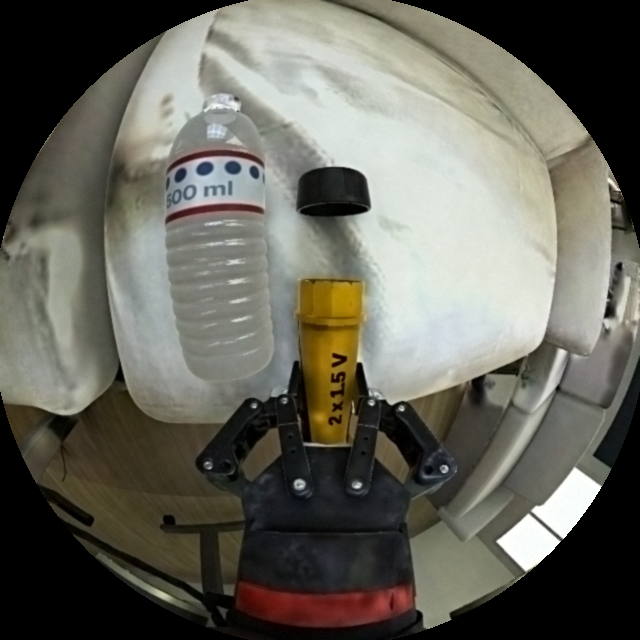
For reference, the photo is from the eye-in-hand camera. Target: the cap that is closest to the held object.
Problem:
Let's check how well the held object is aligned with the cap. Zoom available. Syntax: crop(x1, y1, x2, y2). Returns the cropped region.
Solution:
crop(170, 140, 500, 470)
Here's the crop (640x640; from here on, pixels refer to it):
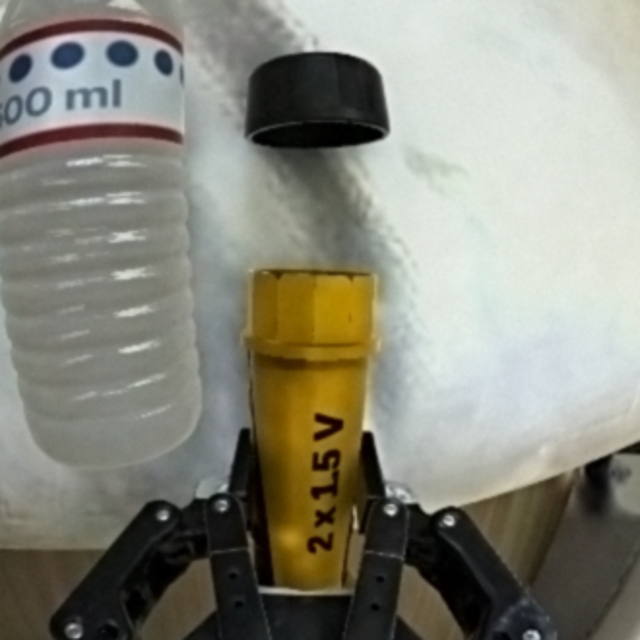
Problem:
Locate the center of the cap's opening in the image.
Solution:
(317, 136)
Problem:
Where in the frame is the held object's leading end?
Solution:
(313, 272)
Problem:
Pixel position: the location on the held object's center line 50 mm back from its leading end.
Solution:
(307, 406)
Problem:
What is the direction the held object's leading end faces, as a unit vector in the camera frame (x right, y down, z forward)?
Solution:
[0.03, -0.98, -0.21]
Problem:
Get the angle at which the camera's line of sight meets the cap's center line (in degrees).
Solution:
78°
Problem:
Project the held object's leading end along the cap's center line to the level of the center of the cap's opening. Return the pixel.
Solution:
(307, 134)
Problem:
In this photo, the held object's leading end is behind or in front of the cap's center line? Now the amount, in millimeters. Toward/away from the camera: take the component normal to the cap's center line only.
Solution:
Can't tell exactly from this view: probably between 12 mm in front and 3 mm behind. I'd look again from closer, or from another side.
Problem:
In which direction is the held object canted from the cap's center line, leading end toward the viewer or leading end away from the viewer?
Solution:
away
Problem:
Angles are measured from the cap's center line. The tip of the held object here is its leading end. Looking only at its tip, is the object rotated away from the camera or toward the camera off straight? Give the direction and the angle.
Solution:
Away from the camera, 4°
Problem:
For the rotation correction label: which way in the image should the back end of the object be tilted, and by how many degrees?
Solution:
Right, 4°
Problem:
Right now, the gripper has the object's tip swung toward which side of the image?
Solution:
Right
